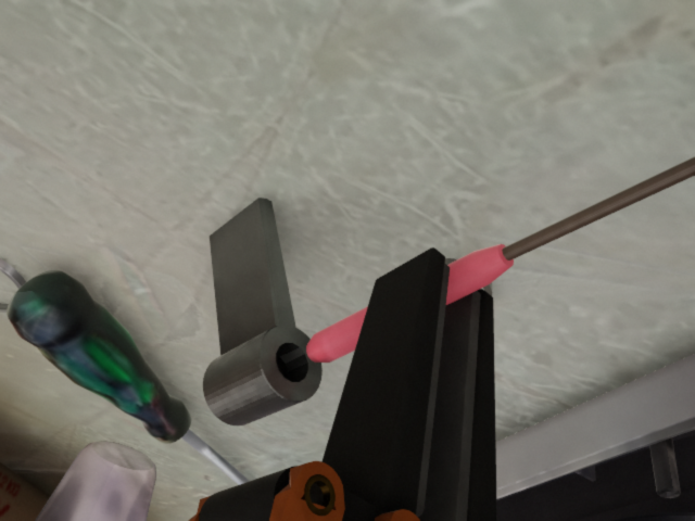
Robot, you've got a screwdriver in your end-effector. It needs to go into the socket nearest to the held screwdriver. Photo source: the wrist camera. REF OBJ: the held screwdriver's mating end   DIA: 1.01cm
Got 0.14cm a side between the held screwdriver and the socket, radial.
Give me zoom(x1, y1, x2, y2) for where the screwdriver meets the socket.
zoom(250, 300, 370, 420)
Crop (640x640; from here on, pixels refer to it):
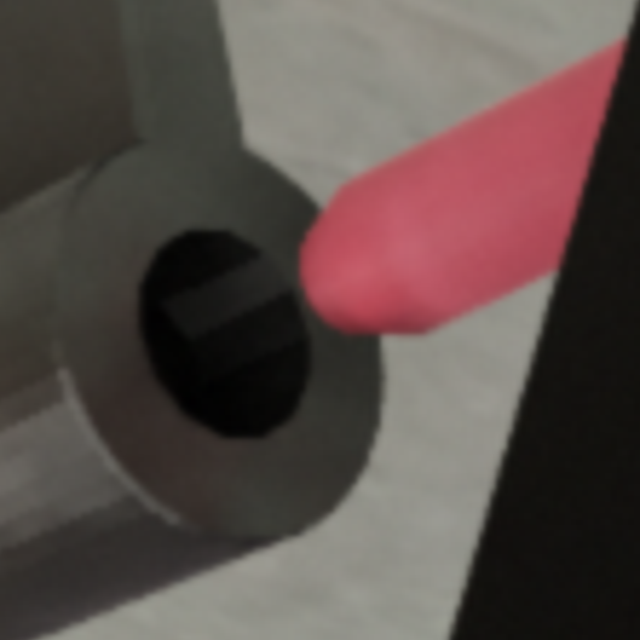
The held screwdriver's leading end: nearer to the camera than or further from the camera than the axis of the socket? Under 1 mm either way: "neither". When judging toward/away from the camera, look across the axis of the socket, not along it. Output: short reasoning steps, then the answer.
Leading end at (344, 277), socket at (226, 332)
Gap along the axis ≈ 5.9 mm
Pushed straight in, it lands at (280, 307)
Its miss has a component of 59.3 px further from the camera
Scale that way ≈ 12.5 px/mm
Offset = 59.3 / 12.5 = 4.7 mm
=> Further
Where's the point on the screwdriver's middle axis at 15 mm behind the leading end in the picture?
(519, 193)
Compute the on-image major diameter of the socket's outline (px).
220 px
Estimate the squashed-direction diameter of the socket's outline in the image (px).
159 px
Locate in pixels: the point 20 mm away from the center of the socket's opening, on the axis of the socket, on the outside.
(453, 224)
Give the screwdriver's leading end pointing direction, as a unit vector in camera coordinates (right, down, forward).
[-0.68, 0.40, 0.62]
